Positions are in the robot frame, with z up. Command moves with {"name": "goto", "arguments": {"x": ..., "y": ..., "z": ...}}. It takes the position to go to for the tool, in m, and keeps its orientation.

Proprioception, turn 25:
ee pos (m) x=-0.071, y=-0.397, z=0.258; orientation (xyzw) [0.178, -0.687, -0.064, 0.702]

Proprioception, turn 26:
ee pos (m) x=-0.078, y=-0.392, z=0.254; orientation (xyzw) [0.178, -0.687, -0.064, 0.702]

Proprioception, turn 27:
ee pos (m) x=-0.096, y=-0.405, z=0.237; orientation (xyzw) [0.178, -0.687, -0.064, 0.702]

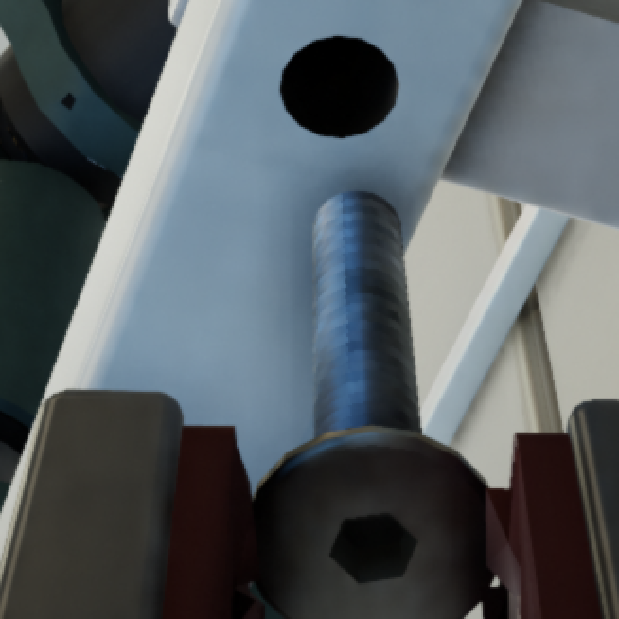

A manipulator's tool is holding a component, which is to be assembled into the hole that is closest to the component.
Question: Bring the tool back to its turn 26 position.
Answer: {"name": "goto", "arguments": {"x": -0.078, "y": -0.392, "z": 0.254}}
